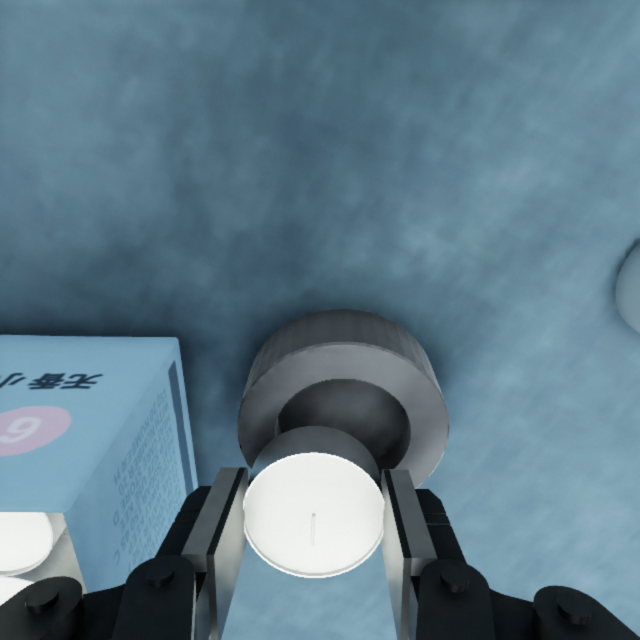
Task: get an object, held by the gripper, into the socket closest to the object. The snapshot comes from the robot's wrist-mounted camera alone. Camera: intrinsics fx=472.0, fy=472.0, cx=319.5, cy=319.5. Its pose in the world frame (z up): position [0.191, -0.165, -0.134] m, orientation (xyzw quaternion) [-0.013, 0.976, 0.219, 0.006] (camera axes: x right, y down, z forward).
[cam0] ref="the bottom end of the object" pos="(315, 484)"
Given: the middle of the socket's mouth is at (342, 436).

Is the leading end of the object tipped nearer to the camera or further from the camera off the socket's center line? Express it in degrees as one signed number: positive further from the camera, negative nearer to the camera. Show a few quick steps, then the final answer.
Leading end at (315, 484)
10 mm back along its center line: (314, 505)
If it were straight, that would be at (314, 511)
The difference has a component of 5.0 px nearer to the camera
At about 2.68 px/mm, that's 5.0 / 2.68 = 1.9 mm
Its tail end leans asin(1.9 / 10) = 11° that way, so its leading end points further from the camera
Final answer: +11
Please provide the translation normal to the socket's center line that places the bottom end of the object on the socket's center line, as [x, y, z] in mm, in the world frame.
[-7.6, -13.1, 0.0]
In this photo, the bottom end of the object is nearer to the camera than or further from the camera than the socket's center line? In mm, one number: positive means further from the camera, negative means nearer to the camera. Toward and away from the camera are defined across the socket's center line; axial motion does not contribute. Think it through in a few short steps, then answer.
Leading end at (315, 484), socket at (342, 436)
Gap along the axis ≈ 5.9 mm
Pushed straight in, it lands at (315, 469)
Its miss has a component of 33.6 px further from the camera
Scale that way ≈ 2.62 px/mm
Offset = 33.6 / 2.62 = 12.8 mm
Final answer: +12.8
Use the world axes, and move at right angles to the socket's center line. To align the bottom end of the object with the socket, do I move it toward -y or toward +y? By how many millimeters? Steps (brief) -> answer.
Move to the right ≈ 8.0 mm, along [-1.00, -0.03, 0.00]
Move further from the camera ≈ -12.8 mm, along [-0.03, 1.00, 0.00]
y: 8.0 × -0.03 + -12.8 × 1.0 = -13.0 mm
Final answer: 13.0 mm -y
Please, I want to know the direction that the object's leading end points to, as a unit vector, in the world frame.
[0.00, 0.19, -0.98]
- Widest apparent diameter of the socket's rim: 136 px
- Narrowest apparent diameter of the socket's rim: 108 px
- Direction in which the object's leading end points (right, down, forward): [0.02, -0.25, 0.97]
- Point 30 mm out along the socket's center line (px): (345, 519)
